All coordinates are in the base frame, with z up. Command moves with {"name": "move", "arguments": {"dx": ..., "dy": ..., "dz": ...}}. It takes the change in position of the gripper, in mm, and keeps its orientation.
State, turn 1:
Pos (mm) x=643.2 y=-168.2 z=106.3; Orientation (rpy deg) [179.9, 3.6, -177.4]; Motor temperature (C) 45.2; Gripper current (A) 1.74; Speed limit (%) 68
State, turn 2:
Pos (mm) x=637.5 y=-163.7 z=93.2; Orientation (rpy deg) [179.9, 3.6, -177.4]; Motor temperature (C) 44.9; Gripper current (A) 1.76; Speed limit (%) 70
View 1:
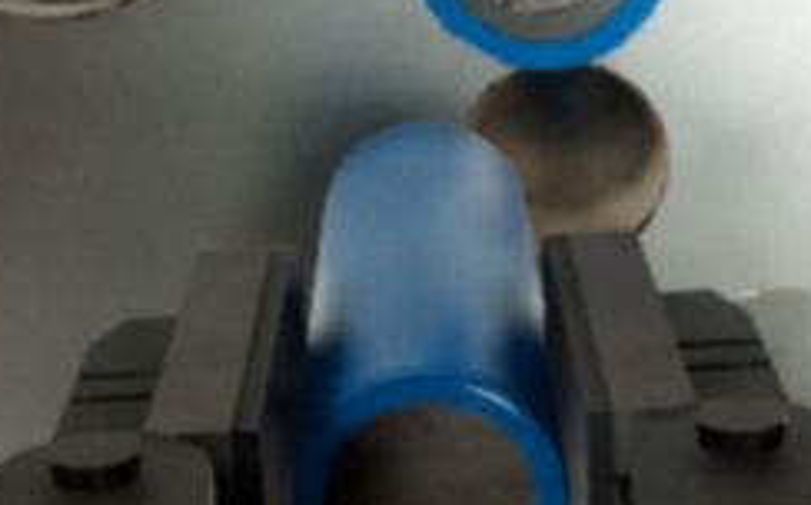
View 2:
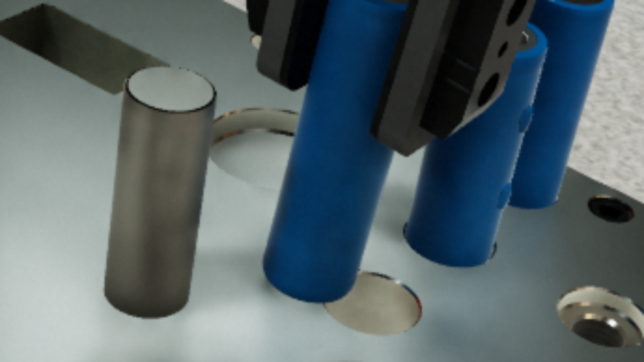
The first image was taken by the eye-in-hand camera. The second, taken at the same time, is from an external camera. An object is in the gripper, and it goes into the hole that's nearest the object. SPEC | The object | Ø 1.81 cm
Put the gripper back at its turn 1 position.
{"name": "move", "arguments": {"dx": 5.7, "dy": -4.5, "dz": 13.1}}
